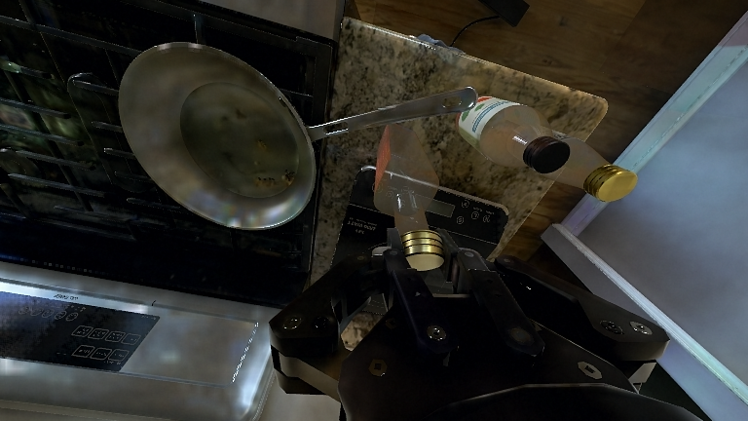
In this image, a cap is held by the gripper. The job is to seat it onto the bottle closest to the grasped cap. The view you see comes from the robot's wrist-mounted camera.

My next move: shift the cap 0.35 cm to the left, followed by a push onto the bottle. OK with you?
Not yet. Swing the cap's tail end 4 deg to the right and 21 deg toward the viewer, pivoting on its leading end. Then make that move, and push it straight on.
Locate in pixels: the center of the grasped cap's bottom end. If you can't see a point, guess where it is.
(418, 240)
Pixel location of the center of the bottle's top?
(412, 235)
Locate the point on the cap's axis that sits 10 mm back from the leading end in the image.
(420, 253)
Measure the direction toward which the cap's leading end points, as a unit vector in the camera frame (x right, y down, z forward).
[0.01, -0.82, 0.58]
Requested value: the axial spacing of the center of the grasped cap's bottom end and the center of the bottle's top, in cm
0.57
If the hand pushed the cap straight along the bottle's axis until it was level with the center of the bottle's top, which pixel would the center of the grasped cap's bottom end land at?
(417, 235)
